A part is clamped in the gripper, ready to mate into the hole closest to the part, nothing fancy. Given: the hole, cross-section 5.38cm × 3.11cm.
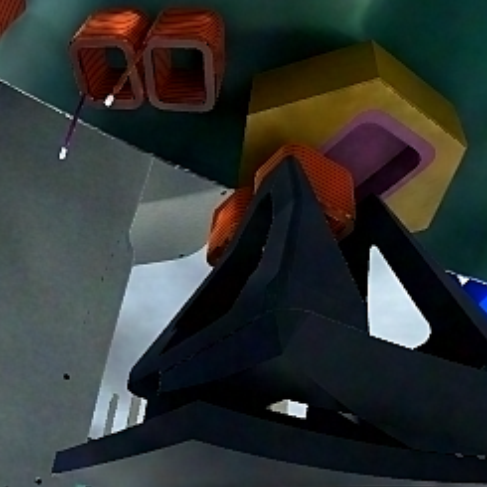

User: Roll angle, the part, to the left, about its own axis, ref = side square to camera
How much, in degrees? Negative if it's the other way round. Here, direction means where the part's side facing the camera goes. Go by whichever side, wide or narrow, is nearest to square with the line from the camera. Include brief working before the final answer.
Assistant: Across its leading end, its midline runs from (246, 179) to (311, 215)
Square to the camera, that would run from (239, 195) to (320, 199)
So it's rolled about 36° to the right
Final answer: -36

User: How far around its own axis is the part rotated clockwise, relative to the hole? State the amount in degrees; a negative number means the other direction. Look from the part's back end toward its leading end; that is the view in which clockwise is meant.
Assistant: -1
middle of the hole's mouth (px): (347, 180)
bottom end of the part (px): (280, 198)
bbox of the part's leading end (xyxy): [207, 136, 359, 247]
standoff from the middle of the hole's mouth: 7.7 mm
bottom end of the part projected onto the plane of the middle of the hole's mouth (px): (280, 183)
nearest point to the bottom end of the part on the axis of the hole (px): (348, 195)
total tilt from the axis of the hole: 1 degree
